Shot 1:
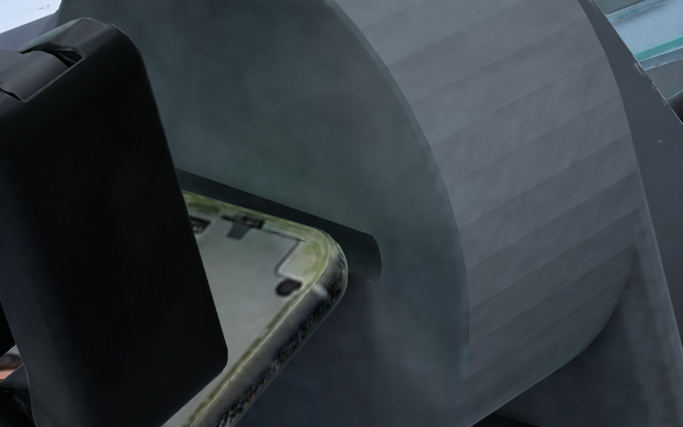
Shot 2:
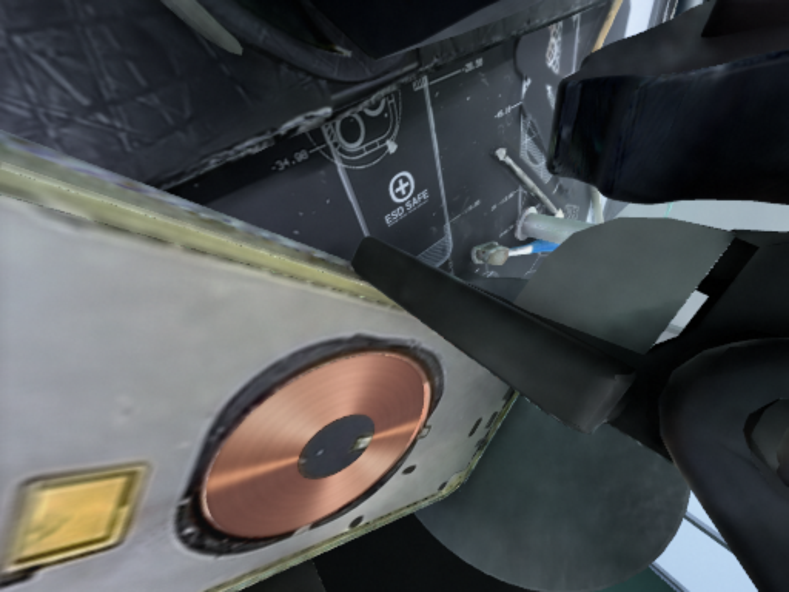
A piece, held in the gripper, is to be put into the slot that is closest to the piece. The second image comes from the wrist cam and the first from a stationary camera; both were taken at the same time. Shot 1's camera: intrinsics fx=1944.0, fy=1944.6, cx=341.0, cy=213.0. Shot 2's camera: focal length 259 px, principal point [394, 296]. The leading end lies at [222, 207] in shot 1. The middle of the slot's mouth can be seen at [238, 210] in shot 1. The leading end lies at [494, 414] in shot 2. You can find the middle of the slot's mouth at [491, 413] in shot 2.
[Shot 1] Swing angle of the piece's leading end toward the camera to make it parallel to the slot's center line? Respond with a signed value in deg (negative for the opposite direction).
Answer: -6
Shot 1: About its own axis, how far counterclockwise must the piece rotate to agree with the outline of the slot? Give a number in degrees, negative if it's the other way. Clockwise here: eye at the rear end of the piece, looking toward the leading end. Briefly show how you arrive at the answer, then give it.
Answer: Across its leading end, its midline runs from [216, 194] to [228, 221]
Matched to the slot, that would run from [215, 194] to [229, 221]
So it's rolled about 1° clockwise
So: 1
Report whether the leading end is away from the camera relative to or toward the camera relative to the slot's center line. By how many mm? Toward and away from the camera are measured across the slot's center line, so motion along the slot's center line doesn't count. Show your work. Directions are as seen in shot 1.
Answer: Shot 1: leading end at [222, 207], slot at [238, 210]
Shot 2: leading end at [494, 414], slot at [491, 413]
Let g be the gap along the axis, d the offset away from shot 1's camera, and s the offset downward in shot 1
s ≈ -1.9 mm
In shot 1 it looks 2.6 mm out along the axis: 0.82 g + 0.57 d = 2.6
In shot 2 it looks -0.8 mm out along the axis: 0.27 g - 0.79 d + 0.55 s = -0.8
Solving: g = 2.7 mm, d = 0.6 mm
So: Away, 0.6 mm
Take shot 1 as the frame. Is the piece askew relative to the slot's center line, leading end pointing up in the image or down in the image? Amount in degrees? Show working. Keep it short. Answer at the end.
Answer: Leading end at [222, 207]
10 mm back along its center line: [191, 241]
If it were straight, that would be at [183, 227]
The difference has a component of 16.3 px down in the image
At about 5.2 px/mm, that's 16.3 / 5.2 = 3.1 mm
Its rear end leans asin(3.1 / 10) = 18° that way, so its leading end points up in the image
So: Up, 18°
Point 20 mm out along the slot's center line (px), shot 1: [161, 250]
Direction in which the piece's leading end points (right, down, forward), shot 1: [0.58, -0.65, 0.49]
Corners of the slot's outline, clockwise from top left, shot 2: [527, 328], [551, 340], [455, 497], [437, 479]
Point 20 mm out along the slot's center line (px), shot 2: [482, 426]
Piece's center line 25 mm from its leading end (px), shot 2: [460, 419]
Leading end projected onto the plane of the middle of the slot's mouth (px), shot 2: [495, 413]
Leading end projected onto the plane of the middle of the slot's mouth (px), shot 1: [232, 202]
